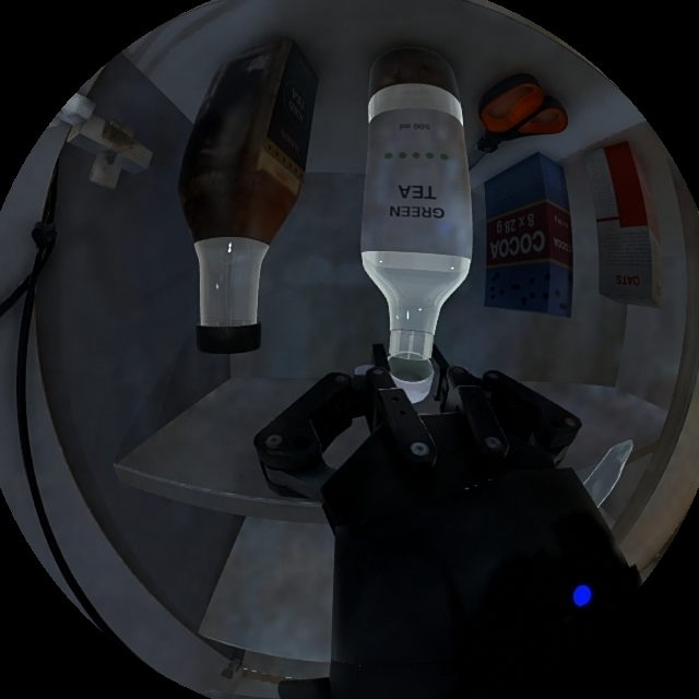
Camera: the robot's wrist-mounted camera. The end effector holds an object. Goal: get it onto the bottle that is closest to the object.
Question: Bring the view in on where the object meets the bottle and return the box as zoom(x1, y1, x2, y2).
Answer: zoom(360, 310, 470, 420)
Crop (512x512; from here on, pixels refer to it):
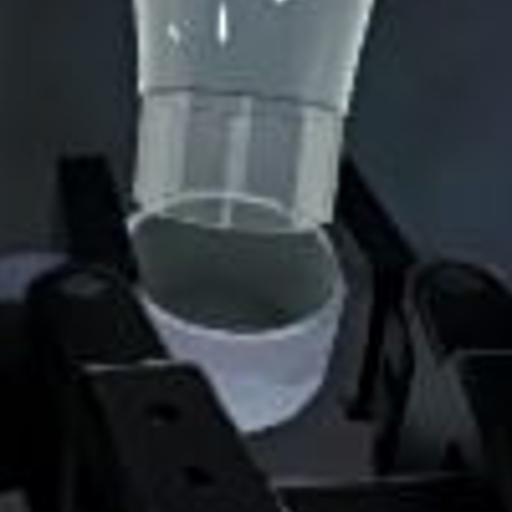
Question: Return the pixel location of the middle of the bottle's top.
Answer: [232, 209]
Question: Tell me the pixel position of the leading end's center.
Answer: [230, 260]
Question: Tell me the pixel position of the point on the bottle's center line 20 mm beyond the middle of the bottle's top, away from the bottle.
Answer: [214, 360]
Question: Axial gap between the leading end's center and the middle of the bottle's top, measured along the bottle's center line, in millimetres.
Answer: 6.5 mm
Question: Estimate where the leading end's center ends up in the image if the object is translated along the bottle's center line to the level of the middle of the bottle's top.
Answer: [236, 210]
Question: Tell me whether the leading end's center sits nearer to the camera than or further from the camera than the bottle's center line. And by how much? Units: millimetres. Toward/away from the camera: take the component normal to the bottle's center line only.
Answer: Hard to tell from this view: probably between 10.0 mm nearer and 4.0 mm further. A closer look or another angle would help.
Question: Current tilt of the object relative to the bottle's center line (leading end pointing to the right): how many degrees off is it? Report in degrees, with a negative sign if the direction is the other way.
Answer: 2
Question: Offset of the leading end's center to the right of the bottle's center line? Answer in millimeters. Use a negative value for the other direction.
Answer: 0.5
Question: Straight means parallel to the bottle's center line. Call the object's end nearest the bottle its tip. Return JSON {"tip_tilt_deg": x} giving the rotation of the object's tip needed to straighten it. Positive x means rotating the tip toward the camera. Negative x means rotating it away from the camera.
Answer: {"tip_tilt_deg": -25}
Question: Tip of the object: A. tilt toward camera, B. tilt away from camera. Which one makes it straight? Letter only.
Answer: B
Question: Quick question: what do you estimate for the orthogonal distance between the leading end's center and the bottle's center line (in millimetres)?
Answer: 0.5 mm
